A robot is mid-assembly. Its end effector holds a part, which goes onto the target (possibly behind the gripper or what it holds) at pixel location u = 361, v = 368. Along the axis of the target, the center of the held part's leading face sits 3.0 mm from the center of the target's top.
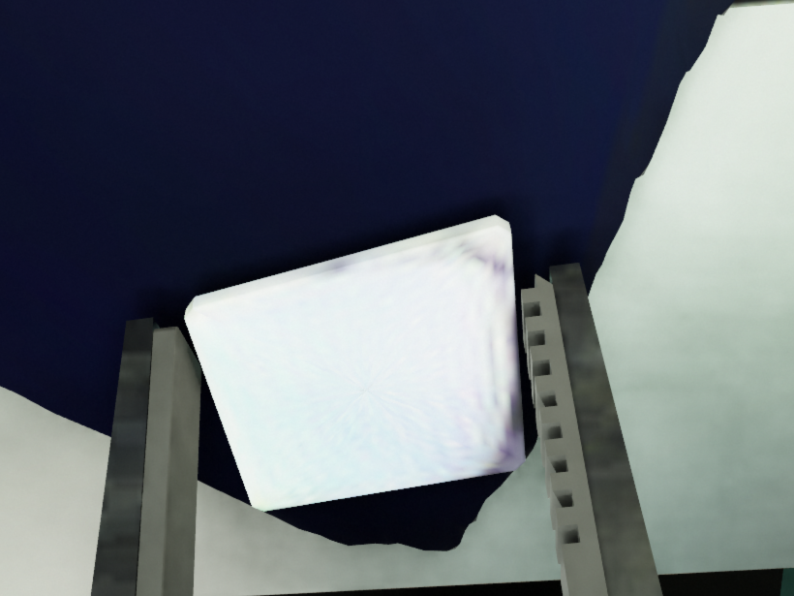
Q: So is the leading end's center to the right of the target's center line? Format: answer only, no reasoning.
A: Yes
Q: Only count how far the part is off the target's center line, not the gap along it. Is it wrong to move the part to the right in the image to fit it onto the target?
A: Yes
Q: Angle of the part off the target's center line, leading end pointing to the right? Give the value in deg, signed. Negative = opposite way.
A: 0
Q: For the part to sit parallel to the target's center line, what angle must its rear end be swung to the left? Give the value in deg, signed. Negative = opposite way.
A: 0
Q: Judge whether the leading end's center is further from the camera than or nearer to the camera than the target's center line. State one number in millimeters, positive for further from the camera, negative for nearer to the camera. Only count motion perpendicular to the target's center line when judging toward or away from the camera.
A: -2
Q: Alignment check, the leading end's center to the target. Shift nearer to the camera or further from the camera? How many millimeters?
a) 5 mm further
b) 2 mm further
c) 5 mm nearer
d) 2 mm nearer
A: b
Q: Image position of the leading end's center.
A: x=367, y=370
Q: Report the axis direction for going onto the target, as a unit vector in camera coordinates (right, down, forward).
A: [0.00, -0.60, 0.80]
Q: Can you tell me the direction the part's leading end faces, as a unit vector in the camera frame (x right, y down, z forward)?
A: [-0.01, -0.61, 0.80]
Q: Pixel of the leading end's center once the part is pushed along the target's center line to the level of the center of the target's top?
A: x=367, y=355
